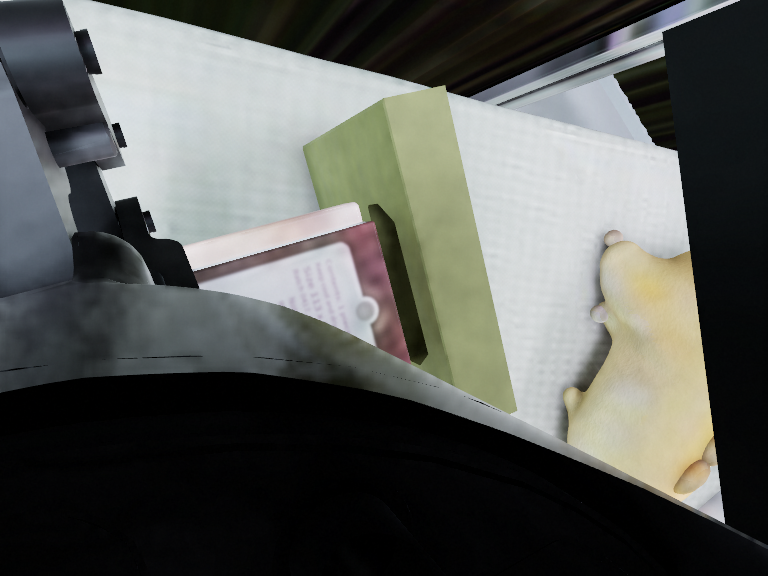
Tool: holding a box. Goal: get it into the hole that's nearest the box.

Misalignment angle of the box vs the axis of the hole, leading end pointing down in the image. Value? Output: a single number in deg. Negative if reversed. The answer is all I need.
0

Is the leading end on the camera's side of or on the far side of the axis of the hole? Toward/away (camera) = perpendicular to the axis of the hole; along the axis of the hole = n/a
camera's side

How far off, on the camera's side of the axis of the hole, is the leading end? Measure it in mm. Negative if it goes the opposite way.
+23.1

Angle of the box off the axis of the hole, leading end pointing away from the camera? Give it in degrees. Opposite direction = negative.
+1
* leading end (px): (382, 296)
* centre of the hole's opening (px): (399, 287)
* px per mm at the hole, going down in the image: 2.4
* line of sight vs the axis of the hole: 67°
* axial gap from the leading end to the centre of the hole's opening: 17.1 mm
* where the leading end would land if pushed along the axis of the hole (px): (423, 281)
